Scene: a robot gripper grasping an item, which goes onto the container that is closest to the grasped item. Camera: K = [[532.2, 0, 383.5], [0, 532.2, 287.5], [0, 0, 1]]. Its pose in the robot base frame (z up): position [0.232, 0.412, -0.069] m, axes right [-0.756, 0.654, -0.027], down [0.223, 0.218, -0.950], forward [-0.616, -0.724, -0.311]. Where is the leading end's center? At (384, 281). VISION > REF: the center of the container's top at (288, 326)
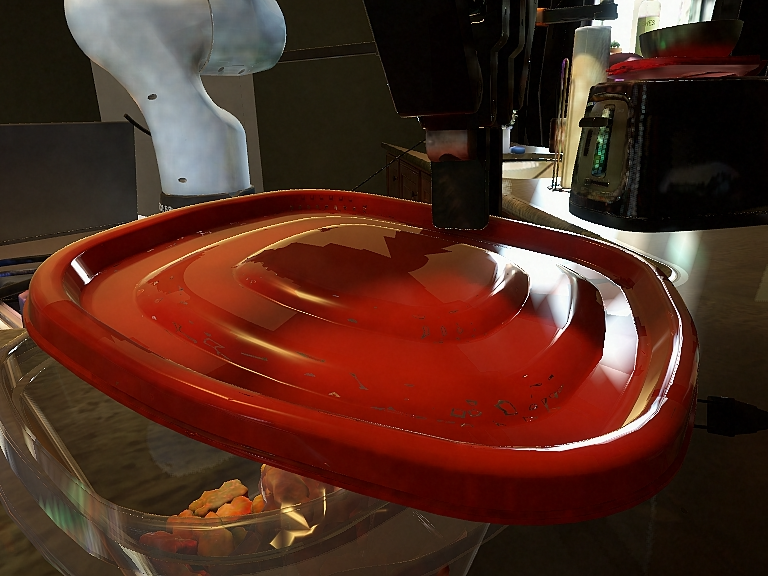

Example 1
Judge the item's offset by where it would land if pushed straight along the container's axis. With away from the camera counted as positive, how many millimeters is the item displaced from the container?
-7.6 mm
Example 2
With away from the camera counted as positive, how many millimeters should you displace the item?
7.6 mm
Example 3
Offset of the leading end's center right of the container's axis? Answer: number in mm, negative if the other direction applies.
30.3
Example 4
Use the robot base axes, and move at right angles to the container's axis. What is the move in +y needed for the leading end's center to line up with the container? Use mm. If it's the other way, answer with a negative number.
-23.5
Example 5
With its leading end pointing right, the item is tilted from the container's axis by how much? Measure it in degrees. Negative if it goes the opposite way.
-6
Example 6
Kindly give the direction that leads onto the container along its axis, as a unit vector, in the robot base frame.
[0.00, 0.00, -1.00]
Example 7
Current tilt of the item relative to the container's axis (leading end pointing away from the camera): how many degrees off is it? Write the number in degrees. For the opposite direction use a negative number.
5
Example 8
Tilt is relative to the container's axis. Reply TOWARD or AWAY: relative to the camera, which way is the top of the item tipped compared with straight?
TOWARD
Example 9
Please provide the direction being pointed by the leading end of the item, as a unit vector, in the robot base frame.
[0.04, -0.13, -0.99]
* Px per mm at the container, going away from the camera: 1.2
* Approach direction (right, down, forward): [0.03, 0.95, 0.31]
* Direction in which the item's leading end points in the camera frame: [-0.09, 0.92, 0.38]
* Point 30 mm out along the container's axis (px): (280, 233)
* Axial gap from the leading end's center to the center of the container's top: 15.5 mm
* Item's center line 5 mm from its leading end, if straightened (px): (384, 265)
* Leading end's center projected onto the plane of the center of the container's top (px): (386, 329)
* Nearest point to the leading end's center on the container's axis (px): (284, 279)
